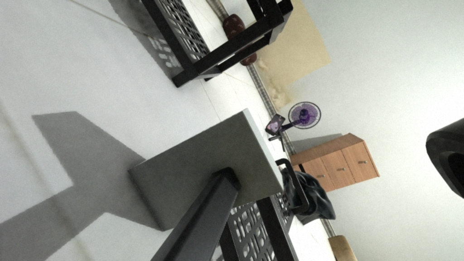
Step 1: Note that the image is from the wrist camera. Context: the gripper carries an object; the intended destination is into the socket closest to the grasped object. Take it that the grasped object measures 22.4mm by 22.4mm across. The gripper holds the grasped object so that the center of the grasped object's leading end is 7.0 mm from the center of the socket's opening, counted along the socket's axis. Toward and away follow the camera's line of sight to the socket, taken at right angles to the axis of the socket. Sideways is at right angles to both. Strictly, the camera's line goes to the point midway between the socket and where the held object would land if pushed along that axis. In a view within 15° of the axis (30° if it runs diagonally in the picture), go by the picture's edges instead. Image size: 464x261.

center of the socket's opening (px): (225, 181)
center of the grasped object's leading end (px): (222, 187)
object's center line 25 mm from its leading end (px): (211, 206)
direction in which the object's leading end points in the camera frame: [0.27, -0.26, 0.93]
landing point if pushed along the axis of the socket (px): (224, 183)
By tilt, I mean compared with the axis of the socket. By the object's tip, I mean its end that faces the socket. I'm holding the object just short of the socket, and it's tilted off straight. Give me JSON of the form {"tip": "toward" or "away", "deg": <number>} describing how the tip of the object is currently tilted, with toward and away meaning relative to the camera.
{"tip": "toward", "deg": 3.7}
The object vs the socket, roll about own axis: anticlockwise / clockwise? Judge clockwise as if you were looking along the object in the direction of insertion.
anticlockwise
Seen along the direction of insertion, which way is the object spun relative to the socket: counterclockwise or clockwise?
It's spun counterclockwise.
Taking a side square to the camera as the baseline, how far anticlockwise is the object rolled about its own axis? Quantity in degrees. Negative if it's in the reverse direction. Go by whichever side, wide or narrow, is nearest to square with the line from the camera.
-24.2
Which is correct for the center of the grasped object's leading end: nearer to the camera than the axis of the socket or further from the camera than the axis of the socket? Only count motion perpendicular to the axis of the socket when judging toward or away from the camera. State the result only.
further
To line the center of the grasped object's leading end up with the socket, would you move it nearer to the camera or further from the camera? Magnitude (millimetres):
2.0 mm nearer
